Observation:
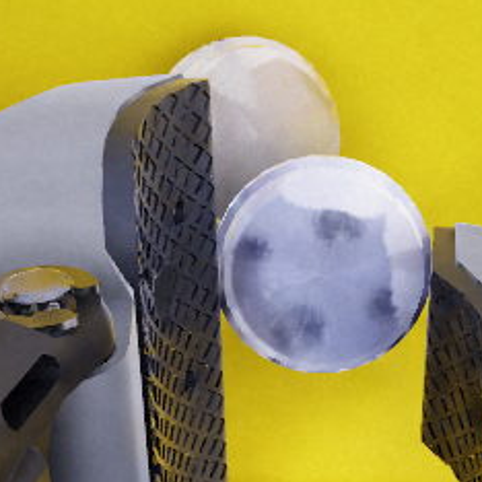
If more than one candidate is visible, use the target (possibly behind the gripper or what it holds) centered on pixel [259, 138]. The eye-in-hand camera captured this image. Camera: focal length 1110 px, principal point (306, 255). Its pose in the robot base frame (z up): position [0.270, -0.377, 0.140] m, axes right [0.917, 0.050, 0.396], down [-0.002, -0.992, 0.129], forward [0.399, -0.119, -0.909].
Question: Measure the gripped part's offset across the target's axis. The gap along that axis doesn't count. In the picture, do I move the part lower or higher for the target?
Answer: Move it higher in the picture.

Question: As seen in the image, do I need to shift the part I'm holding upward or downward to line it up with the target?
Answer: upward

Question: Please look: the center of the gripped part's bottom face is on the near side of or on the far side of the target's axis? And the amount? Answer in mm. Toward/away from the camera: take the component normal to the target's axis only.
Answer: 6 mm to the far side

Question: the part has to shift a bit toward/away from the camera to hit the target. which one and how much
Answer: toward, 6 mm

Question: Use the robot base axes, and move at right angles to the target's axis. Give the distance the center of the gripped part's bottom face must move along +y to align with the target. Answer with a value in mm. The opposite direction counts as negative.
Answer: +14

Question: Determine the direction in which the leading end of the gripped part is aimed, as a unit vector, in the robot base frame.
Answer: [0.37, 0.11, -0.92]

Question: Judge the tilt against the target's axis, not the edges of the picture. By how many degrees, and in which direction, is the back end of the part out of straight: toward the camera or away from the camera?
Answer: 20°, toward the camera

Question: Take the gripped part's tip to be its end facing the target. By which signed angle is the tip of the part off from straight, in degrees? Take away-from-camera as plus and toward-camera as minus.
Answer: +20°

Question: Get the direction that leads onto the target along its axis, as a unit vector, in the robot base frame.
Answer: [0.00, 0.00, -1.00]

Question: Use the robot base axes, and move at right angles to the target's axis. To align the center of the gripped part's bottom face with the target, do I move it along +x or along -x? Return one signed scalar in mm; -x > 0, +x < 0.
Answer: +4
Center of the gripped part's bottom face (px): (321, 262)
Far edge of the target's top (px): (340, 157)
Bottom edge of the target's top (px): (240, 227)
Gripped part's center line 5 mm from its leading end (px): (323, 272)
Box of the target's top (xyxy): [171, 46, 341, 228]
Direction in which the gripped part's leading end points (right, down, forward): [-0.02, -0.23, 0.97]

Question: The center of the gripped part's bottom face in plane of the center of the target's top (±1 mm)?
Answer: No
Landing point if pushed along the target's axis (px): (280, 248)
